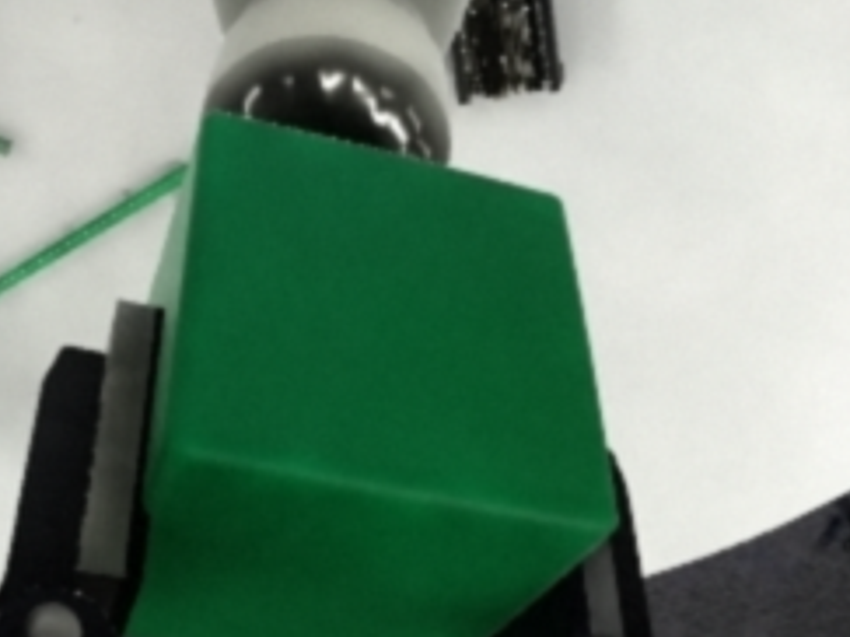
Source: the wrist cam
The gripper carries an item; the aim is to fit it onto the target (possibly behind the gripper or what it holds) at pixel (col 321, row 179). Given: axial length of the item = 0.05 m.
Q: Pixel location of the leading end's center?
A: x=334, y=270

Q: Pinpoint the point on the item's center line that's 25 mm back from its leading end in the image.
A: x=333, y=416

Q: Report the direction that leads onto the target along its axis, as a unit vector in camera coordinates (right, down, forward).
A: [0.11, -0.72, 0.69]

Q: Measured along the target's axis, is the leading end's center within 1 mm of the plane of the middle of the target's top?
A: no

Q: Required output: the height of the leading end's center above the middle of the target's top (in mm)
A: 25.1

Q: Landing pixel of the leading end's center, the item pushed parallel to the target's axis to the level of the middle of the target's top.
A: x=341, y=165

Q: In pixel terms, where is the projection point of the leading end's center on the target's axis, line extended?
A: x=311, y=285

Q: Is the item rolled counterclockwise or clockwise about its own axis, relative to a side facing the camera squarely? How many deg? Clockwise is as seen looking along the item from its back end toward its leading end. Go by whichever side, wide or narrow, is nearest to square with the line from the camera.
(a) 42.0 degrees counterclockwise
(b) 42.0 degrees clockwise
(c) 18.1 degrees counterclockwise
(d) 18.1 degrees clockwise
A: d

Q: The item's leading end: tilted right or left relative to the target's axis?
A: left

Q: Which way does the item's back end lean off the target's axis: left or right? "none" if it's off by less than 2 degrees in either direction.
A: right

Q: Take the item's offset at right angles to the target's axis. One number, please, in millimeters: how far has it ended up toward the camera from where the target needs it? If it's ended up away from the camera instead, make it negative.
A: +3.3 mm

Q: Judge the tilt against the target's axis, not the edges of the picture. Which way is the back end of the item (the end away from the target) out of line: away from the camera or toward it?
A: Away from the camera
